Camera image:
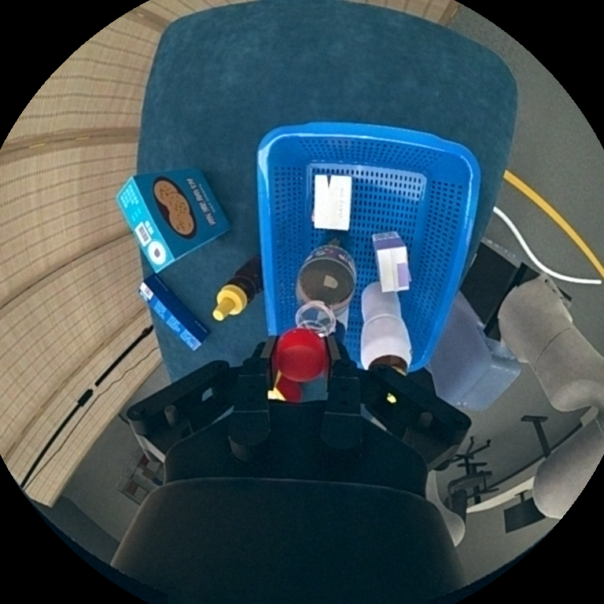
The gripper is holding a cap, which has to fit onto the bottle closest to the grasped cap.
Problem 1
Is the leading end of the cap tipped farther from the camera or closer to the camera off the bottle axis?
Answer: Farther
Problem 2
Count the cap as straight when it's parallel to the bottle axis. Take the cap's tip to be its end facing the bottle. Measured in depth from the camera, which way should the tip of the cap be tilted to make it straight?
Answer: Toward the camera
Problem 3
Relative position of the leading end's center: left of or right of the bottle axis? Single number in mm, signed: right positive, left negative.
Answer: -4.0
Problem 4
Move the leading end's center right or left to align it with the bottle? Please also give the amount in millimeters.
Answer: Right, 4.0 mm
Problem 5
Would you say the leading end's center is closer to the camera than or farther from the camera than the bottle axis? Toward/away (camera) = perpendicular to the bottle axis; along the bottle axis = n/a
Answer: Closer
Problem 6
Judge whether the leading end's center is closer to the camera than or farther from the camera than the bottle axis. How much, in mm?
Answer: Closer, 7.1 mm
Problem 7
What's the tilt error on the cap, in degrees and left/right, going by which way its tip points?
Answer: 9° left
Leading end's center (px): (301, 348)
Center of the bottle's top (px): (311, 333)
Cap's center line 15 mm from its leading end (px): (300, 362)
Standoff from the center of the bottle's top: 26.1 mm
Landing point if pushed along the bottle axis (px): (308, 325)
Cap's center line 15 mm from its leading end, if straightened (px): (295, 364)
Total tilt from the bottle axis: 15°
